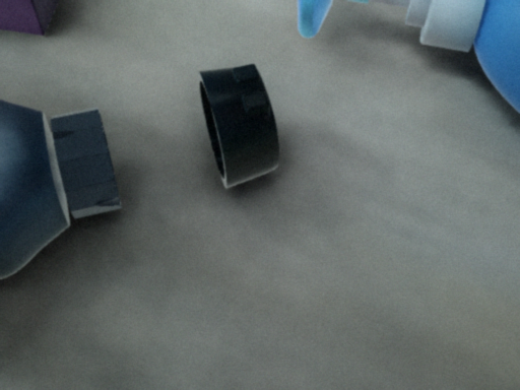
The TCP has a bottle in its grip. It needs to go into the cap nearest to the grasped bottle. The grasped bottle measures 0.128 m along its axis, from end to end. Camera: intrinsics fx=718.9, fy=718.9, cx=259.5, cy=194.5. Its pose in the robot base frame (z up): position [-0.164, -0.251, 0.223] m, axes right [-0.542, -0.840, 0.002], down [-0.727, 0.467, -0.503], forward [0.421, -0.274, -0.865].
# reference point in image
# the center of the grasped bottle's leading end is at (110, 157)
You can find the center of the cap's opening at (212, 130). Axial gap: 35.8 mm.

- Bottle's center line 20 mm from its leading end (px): (50, 169)
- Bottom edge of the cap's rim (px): (223, 179)
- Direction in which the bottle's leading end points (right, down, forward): [0.96, -0.21, 0.18]
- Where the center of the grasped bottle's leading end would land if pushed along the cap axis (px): (212, 133)
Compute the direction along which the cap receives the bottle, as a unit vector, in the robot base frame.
[-0.30, -0.96, 0.01]
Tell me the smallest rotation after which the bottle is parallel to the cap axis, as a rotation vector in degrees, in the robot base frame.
[-3, 1, 0]
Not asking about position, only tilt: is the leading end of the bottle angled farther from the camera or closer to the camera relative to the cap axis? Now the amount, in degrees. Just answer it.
3 degrees farther
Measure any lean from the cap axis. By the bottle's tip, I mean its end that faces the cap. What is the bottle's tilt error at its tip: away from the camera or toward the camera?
The tip is off by 3° away from the camera.
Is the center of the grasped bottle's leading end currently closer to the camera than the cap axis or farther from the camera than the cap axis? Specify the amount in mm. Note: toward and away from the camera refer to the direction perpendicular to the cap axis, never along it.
Hard to tell from this view: somewhere between 11.0 mm closer and 7.0 mm farther. A closer look or another angle would help.
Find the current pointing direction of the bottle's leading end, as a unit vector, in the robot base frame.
[-0.29, -0.95, -0.04]
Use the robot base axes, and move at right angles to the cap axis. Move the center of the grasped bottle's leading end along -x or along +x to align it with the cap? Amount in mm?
0.1 mm +x
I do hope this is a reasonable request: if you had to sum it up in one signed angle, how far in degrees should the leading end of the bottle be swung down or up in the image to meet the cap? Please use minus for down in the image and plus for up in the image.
+2°
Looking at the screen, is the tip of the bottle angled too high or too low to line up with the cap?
Too low
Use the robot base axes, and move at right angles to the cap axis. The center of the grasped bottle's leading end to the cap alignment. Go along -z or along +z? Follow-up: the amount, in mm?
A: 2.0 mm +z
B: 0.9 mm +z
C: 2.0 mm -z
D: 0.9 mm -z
A
